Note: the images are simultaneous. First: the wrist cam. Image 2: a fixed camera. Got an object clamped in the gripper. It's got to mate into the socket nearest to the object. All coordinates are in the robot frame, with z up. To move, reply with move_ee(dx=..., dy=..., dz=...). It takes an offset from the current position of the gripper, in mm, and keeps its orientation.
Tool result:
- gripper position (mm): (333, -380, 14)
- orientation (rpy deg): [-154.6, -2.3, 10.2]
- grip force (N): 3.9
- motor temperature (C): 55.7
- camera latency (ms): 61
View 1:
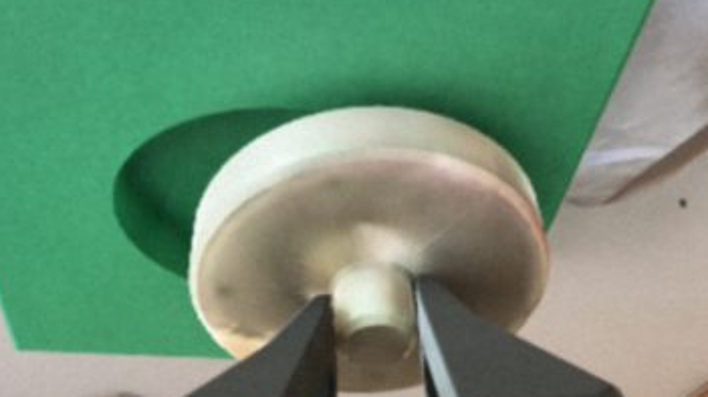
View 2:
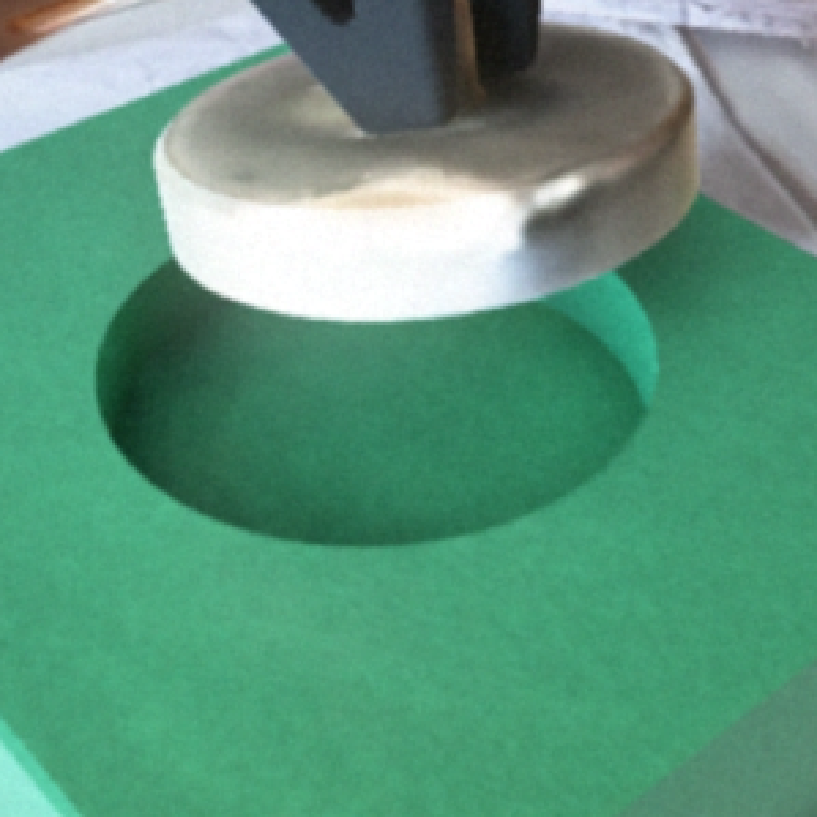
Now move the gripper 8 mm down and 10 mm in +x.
move_ee(dx=10, dy=0, dz=-8)
